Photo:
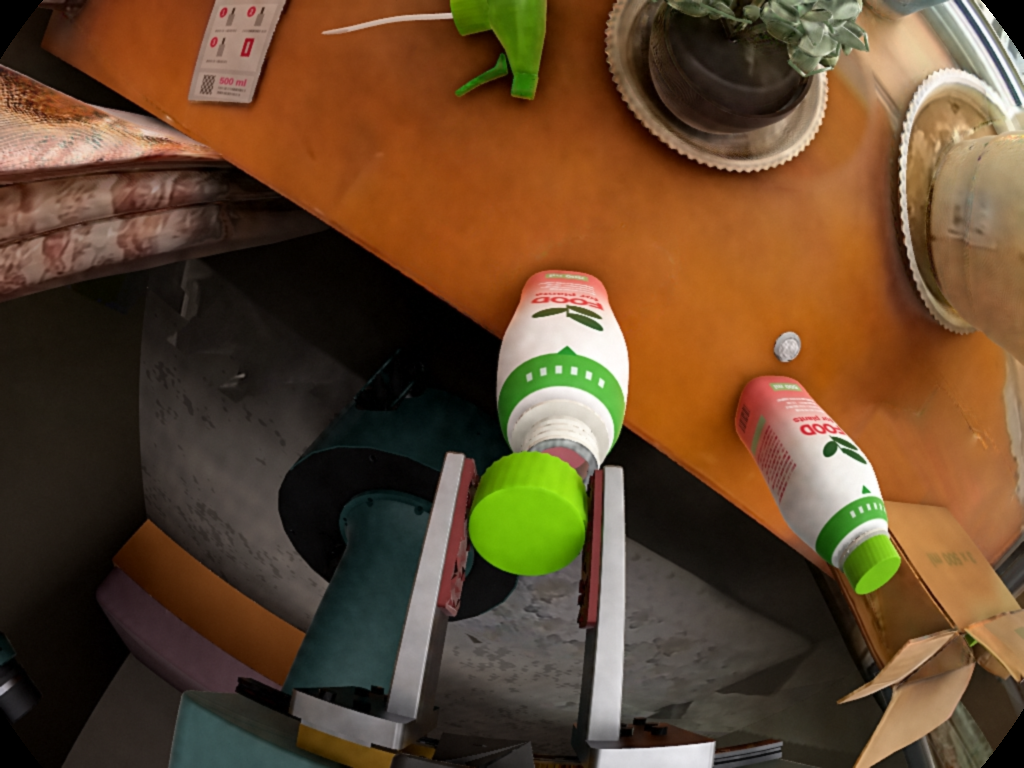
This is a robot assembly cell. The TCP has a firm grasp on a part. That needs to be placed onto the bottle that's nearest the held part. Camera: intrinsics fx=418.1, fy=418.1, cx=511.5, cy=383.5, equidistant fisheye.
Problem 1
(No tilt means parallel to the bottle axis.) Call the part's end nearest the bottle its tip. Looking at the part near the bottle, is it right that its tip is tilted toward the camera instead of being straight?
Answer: No
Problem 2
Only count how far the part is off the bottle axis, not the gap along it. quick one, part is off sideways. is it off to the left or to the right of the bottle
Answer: to the left
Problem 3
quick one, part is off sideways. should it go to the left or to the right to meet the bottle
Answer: to the right
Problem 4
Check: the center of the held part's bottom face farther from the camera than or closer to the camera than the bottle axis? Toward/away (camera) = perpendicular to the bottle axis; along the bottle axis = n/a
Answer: Closer
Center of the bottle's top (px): [558, 471]
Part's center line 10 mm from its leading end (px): [528, 520]
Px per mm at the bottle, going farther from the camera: 2.4
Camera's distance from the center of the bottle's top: 13.5 cm
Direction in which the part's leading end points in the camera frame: [0.13, -0.32, 0.94]
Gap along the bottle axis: 17.2 mm
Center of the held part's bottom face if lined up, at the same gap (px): [557, 507]
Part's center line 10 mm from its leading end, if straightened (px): [528, 524]
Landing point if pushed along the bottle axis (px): [536, 463]
